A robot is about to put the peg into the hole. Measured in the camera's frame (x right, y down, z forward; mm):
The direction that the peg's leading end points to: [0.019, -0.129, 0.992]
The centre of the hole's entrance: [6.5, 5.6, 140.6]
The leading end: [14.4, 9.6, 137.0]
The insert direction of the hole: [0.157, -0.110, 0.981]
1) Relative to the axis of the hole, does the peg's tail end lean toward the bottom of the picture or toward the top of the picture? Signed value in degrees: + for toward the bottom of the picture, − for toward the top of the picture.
+1
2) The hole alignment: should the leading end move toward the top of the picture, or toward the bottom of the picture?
up
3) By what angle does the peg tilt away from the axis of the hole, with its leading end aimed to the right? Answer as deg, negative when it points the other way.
-8
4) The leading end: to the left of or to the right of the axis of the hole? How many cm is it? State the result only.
0.84 cm right
